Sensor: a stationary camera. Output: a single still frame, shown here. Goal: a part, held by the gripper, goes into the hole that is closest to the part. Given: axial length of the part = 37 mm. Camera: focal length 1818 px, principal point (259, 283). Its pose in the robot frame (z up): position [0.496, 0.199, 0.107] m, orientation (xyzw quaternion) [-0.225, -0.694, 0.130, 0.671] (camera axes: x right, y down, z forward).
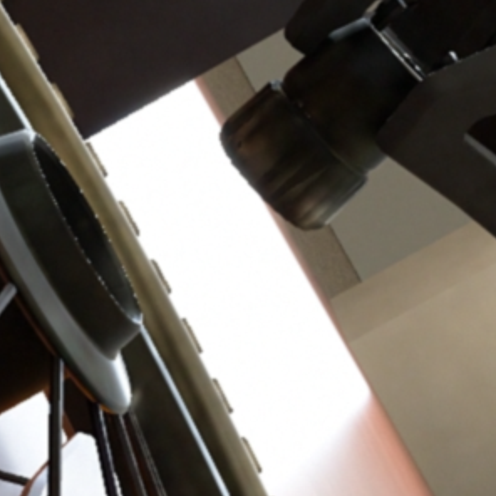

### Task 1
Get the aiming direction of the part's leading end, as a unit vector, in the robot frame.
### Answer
[-0.12, 0.25, -0.96]
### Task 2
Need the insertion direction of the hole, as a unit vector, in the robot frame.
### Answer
[0.00, 0.00, -1.00]
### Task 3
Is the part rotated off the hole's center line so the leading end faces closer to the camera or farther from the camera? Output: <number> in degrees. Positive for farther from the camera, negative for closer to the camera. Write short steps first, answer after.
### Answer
If it were straight, the part would be seen about 88° from end-on
It's seen about 80° from end-on
Its tail end leans 88 - 80 = 8° closer to the camera, so its leading end points farther from the camera
Answer: 8
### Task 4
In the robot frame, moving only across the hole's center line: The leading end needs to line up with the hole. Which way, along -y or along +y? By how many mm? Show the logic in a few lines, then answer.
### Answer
Move down in the image ≈ -7.8 mm, along [0.06, 1.00, 0.00]
Move farther from the camera ≈ -1.0 mm, along [-1.00, 0.06, 0.00]
y: -7.8 × 1.0 + -1.0 × 0.06 = -7.9 mm
Answer: 7.9 mm -y
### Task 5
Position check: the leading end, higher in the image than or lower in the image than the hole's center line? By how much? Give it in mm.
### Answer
7.8 mm lower
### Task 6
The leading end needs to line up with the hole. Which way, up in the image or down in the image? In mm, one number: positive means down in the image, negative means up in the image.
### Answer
-7.8
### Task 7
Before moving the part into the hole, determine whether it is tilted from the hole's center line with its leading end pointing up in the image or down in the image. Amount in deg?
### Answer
14° down
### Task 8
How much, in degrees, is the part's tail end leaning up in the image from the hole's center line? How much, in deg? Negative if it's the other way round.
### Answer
14
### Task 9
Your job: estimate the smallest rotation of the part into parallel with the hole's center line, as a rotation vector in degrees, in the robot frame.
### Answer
[-14, -7, 0]
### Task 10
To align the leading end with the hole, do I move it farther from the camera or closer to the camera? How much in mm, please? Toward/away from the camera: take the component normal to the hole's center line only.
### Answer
1.0 mm closer
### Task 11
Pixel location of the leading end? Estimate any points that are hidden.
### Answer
(263, 184)
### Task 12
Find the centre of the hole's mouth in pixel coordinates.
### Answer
(86, 228)
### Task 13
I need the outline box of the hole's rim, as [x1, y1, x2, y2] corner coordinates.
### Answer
[33, 138, 138, 319]
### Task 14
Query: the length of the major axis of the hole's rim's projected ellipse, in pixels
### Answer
207
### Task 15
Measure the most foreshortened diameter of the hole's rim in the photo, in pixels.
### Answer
28
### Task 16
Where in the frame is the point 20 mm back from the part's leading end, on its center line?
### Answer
(352, 101)
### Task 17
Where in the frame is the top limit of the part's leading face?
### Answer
(216, 133)
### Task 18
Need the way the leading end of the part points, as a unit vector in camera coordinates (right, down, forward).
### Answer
[-0.72, 0.66, 0.21]
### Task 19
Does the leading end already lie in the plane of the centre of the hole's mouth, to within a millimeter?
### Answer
No
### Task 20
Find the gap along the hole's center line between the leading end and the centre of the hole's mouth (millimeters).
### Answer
28.9
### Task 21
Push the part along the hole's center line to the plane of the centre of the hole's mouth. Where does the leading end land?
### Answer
(110, 269)
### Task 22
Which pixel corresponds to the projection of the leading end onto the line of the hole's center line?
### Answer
(239, 142)
